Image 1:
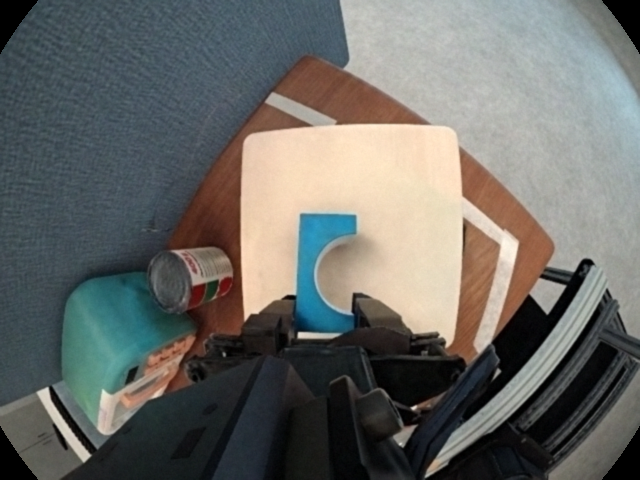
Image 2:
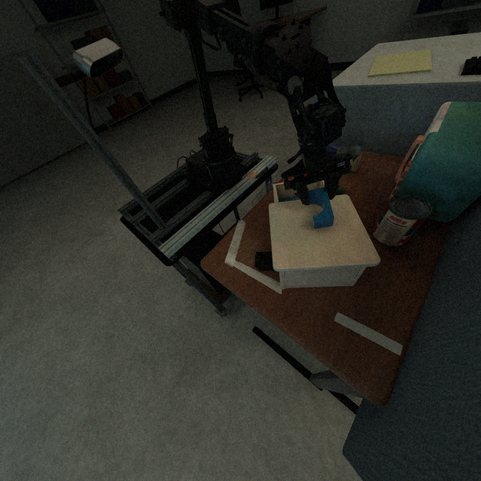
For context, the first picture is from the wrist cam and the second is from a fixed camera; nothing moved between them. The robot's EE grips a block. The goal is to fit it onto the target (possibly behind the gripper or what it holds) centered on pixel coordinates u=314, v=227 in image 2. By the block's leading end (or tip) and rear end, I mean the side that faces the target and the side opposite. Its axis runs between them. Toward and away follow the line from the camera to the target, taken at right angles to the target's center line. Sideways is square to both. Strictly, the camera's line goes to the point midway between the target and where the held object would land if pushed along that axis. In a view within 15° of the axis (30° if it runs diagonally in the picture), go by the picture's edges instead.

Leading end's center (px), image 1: x=327, y=275
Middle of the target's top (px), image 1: x=347, y=237
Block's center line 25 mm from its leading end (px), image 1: x=326, y=272
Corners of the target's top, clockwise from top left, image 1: x=243, y=134, x=456, y=126, x=452, y=349, x=243, y=337
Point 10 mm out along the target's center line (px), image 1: x=346, y=237
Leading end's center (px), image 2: x=319, y=212
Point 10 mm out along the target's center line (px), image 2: x=315, y=223
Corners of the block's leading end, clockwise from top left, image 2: x=308, y=200, x=325, y=196, x=332, y=226, x=314, y=229
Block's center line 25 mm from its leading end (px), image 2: x=320, y=204
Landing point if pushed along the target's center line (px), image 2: x=318, y=217
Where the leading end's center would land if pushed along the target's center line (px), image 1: x=329, y=272

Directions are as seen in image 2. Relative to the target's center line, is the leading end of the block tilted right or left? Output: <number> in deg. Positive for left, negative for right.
-4

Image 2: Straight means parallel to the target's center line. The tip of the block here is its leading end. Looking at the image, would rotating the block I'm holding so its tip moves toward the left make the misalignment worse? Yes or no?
No

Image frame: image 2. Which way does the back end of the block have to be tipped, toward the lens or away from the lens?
Away from the lens

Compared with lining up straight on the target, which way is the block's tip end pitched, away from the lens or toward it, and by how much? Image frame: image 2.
Away from the lens, 15°

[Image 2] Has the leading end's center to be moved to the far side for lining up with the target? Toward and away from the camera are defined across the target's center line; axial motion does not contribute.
No

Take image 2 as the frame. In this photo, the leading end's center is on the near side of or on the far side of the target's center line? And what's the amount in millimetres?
Far side, 24.9 mm

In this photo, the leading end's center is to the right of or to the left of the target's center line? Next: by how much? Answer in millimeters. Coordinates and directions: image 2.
Right, 3.3 mm

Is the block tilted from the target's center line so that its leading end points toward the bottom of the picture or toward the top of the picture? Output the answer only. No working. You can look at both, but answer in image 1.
Down

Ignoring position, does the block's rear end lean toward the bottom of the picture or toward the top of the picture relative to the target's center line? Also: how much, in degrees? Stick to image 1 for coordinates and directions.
Up, 12°
